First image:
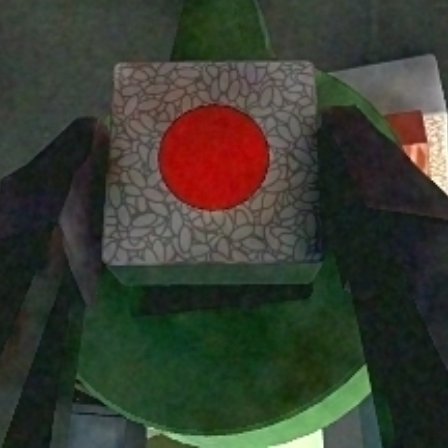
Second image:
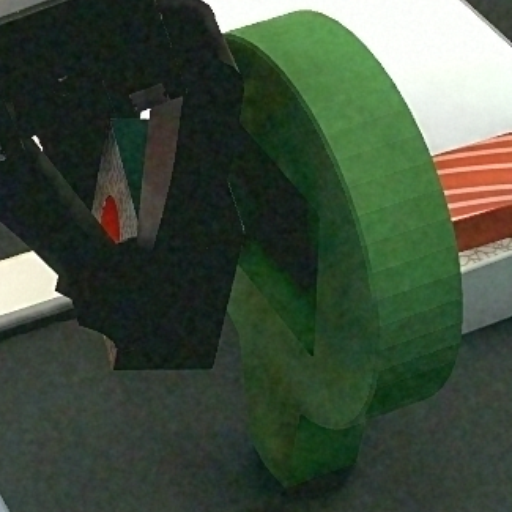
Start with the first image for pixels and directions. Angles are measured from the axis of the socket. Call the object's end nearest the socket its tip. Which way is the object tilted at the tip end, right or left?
Left
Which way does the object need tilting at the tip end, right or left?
Right
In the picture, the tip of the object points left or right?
left
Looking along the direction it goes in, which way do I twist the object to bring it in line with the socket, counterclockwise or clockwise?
Twist it 2° counterclockwise.
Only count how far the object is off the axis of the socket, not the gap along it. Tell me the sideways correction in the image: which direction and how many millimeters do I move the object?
Left, 3.3 mm
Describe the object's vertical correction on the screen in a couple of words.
Move it down
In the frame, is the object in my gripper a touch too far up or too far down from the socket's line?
up
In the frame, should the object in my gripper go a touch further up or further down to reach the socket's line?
down
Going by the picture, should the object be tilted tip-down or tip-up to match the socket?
tip-down
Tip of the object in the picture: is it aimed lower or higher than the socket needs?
higher
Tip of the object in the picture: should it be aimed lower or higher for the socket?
lower
